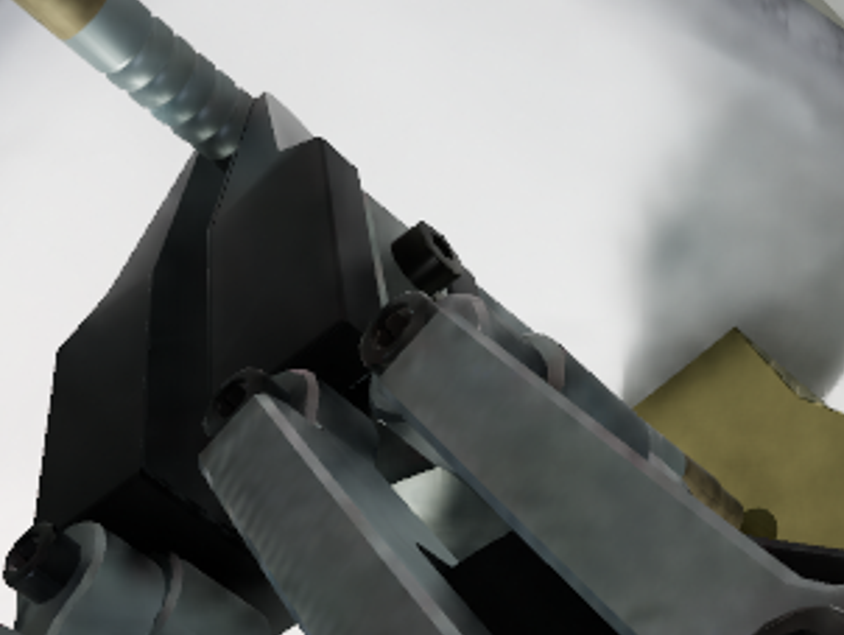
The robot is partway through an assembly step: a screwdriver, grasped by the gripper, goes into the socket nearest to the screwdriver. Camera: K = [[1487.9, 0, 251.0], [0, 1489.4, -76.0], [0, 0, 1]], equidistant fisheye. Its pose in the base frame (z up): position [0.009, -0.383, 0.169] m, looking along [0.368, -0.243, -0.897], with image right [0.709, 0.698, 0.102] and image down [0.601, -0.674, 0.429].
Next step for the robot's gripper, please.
Shift the screwdriver 3.3 mm to the far side. Then push it straight in.
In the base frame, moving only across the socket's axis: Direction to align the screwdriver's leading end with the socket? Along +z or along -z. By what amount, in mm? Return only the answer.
-z, 3.1 mm
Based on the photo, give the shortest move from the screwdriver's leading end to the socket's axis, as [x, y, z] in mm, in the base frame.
[0.0, -1.1, -3.1]
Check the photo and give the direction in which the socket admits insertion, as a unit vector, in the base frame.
[1.00, 0.00, 0.00]
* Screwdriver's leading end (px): (726,523)
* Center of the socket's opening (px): (749,537)
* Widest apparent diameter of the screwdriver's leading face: 51 px
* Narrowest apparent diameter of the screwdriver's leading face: 37 px
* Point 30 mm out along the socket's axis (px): (638,460)
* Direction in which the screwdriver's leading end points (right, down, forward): [0.69, 0.63, 0.36]
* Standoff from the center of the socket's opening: 10.5 mm
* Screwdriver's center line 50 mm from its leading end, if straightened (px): (511,373)
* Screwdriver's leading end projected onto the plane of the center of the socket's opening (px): (762,548)
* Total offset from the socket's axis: 3.3 mm
